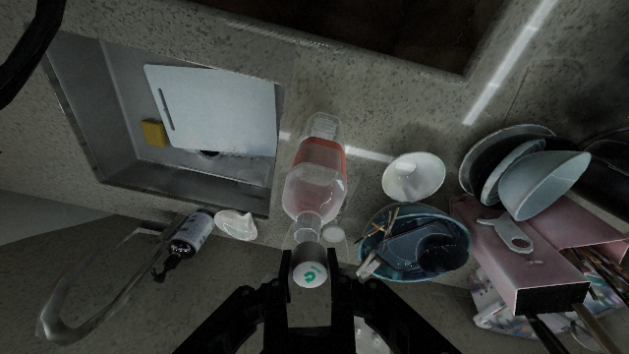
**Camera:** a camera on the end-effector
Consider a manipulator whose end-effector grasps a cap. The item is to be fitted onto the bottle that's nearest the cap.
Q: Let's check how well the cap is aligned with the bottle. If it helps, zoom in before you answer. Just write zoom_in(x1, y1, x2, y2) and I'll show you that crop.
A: zoom_in(240, 190, 340, 290)
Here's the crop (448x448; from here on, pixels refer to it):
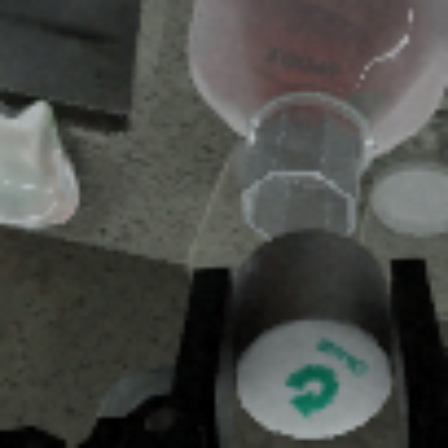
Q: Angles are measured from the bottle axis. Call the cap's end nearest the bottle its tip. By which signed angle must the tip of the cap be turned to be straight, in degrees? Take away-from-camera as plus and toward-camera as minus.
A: -14°
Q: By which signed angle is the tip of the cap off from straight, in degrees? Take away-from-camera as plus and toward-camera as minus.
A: +14°
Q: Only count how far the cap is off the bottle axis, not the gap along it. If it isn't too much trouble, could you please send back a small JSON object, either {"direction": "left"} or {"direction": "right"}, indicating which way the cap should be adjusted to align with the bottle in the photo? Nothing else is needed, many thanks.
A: {"direction": "left"}
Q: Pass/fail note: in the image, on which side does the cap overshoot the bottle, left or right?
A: Right
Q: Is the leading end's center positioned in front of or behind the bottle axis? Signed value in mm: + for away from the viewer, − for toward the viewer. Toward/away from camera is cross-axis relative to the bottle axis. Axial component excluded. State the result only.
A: -1.2
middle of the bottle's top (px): (298, 211)
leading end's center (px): (310, 293)
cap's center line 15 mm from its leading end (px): (311, 347)
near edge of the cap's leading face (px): (318, 228)
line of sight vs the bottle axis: 50°
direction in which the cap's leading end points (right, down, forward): [-0.03, -0.34, 0.94]
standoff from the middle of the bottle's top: 21.8 mm
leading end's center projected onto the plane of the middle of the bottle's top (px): (321, 211)
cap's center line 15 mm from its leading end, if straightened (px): (301, 359)
